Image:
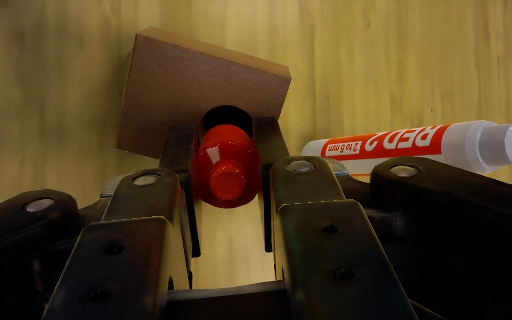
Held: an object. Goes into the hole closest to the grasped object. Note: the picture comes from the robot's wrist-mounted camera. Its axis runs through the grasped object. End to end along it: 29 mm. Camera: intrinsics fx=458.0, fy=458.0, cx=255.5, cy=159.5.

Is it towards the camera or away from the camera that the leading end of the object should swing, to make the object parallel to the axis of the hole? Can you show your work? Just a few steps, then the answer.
If it were straight, the object would be seen about 21° from end-on
It's seen about 17° from end-on
Its back end leans 21 - 17 = 4° towards the camera, so its leading end points away from the camera
Final answer: towards
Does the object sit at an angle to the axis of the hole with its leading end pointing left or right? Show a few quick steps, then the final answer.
Leading end at (226, 149)
20 mm back along its center line: (227, 171)
If it were straight, that would be at (220, 176)
The difference has a component of 5.2 px right
At about 3.88 px/mm, that's 5.2 / 3.88 = 1.3 mm
Its back end leans asin(1.3 / 20) = 4° that way, so its leading end points left
Final answer: left
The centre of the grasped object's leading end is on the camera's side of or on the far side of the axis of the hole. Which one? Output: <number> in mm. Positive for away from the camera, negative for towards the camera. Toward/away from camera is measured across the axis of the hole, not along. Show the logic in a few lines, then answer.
Leading end at (226, 149), hole at (227, 133)
Gap along the axis ≈ 3.5 mm
Pushed straight in, it lands at (227, 145)
Its miss has a component of 11.4 px away from the camera
Scale that way ≈ 3.09 px/mm
Offset = 11.4 / 3.09 = 3.7 mm
Final answer: 3.7
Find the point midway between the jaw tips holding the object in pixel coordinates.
(227, 153)
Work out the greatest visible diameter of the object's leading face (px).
52 px
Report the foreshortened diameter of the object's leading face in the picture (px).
49 px
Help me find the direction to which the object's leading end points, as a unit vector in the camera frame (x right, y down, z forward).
[-0.07, -0.32, 0.95]
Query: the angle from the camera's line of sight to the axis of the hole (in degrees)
19°
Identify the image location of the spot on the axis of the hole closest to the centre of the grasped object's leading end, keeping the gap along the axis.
(226, 137)
